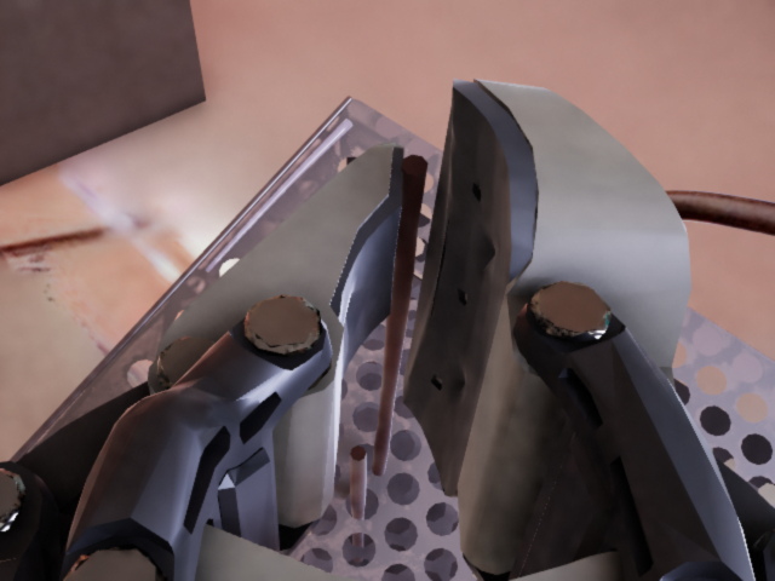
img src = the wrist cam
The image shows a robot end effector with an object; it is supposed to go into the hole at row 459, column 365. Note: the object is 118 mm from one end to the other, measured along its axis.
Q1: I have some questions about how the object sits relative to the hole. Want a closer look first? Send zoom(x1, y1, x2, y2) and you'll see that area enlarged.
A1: zoom(320, 420, 450, 550)
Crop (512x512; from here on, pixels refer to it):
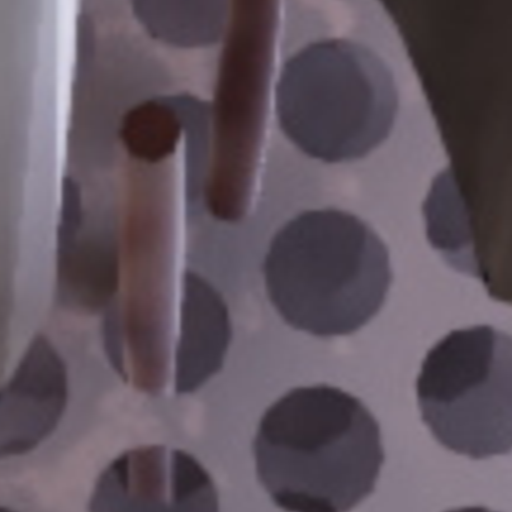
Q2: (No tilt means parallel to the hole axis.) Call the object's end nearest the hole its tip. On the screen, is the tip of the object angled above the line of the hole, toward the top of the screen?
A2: No
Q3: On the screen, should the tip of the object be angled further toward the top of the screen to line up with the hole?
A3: Yes
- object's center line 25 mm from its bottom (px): (249, 41)
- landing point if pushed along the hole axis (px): (230, 209)
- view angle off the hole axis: 14°
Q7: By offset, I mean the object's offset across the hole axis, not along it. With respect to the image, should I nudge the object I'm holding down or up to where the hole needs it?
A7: up
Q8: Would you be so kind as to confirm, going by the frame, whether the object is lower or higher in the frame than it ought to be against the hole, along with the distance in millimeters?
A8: Lower, 3 mm
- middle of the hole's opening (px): (179, 156)
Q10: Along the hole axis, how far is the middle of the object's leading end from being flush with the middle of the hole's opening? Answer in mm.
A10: Hard to tell when looking along the axis: about 0 to 19 mm. A look from the side would help.
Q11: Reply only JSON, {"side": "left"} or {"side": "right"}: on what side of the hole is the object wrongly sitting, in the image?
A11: {"side": "right"}
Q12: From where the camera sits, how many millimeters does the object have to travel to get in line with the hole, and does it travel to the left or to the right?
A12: 3 mm, to the left
